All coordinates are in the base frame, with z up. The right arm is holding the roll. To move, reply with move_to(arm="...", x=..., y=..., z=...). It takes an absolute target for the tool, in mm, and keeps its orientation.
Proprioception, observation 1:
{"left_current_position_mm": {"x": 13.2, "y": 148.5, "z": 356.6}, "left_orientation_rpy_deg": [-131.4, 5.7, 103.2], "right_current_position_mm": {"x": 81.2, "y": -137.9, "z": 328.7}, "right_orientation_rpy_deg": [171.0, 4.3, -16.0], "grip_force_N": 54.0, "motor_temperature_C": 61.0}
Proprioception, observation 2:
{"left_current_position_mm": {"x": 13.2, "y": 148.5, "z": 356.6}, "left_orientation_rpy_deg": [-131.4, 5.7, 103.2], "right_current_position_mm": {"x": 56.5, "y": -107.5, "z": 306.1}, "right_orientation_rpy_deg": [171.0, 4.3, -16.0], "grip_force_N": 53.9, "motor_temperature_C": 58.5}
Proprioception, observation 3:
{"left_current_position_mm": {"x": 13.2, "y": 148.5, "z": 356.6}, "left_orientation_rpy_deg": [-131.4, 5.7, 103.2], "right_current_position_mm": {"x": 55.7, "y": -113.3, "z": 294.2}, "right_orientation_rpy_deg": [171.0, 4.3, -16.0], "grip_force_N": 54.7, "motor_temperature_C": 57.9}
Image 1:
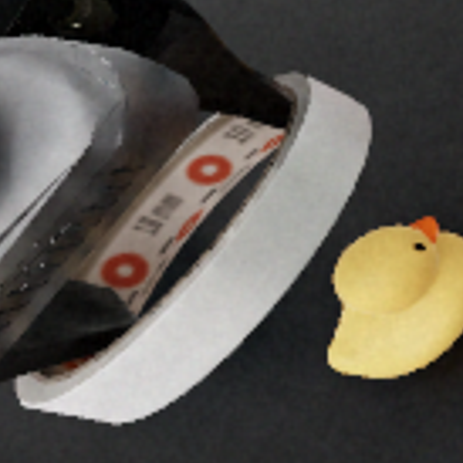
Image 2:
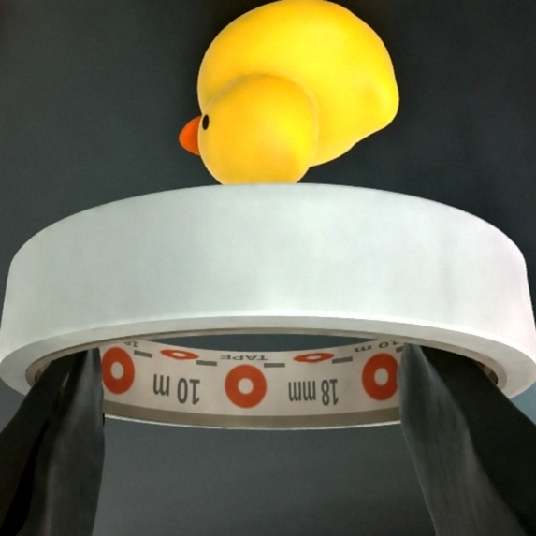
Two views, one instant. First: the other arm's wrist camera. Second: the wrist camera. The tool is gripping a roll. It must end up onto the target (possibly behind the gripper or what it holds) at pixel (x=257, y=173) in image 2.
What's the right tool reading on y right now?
-113.3

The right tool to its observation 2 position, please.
move_to(arm="right", x=56.5, y=-107.5, z=306.1)

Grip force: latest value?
54.7 N

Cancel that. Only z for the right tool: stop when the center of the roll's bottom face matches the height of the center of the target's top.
move_to(arm="right", x=55.7, y=-113.3, z=255.2)
